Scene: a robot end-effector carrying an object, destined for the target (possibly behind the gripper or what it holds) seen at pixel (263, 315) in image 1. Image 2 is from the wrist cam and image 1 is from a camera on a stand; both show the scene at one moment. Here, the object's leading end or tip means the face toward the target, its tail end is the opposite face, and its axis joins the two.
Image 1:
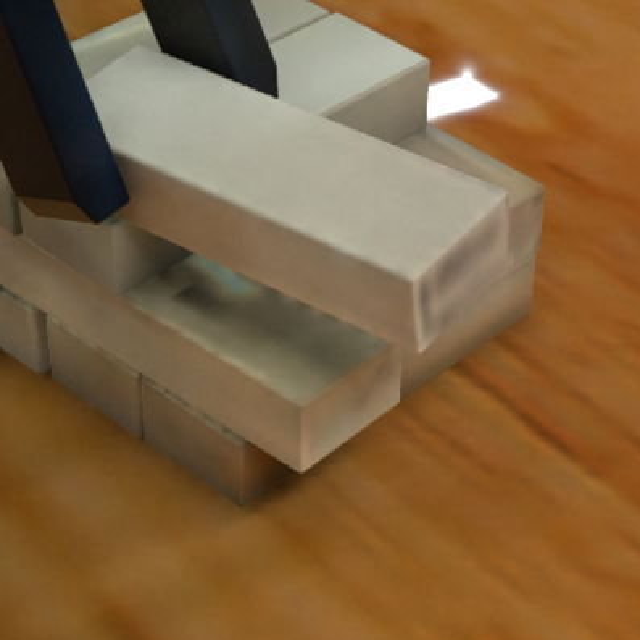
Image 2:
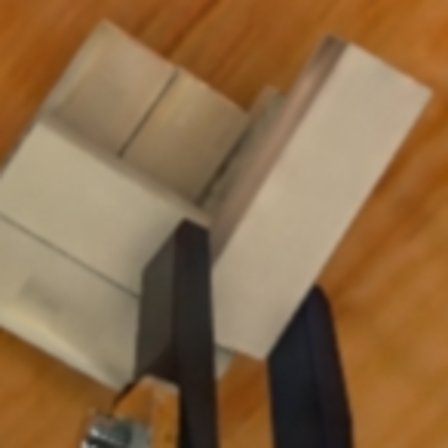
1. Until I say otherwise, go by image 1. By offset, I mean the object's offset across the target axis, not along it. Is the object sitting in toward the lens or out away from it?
out
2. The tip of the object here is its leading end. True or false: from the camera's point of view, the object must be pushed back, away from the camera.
False
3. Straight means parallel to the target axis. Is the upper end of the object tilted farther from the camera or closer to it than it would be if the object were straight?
closer
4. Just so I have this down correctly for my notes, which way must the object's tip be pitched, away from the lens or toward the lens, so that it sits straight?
Toward
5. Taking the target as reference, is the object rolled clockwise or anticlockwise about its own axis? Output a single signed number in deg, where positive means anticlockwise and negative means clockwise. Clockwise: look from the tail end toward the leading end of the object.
3
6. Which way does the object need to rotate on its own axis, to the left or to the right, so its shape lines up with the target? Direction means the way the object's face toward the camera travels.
left
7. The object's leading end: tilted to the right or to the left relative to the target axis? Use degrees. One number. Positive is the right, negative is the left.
7
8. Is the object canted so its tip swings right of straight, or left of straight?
Right
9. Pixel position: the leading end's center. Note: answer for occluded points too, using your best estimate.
x=276, y=226
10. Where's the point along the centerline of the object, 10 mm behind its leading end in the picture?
x=267, y=175
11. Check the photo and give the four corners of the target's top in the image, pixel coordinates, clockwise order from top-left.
x=121, y=298, x=229, y=233, x=407, y=334, x=301, y=407
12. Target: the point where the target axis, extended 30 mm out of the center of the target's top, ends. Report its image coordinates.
x=261, y=160
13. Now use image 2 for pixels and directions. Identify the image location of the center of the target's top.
x=274, y=172
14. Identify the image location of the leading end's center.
x=284, y=185
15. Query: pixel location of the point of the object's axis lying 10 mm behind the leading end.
x=297, y=202
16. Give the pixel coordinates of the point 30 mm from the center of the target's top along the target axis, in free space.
x=302, y=210
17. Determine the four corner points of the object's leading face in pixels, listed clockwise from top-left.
x=324, y=30, x=402, y=77, x=248, y=324, x=169, y=291
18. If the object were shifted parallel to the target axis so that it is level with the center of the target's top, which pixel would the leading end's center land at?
x=270, y=166
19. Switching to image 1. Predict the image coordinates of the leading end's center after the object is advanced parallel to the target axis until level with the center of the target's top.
x=276, y=313
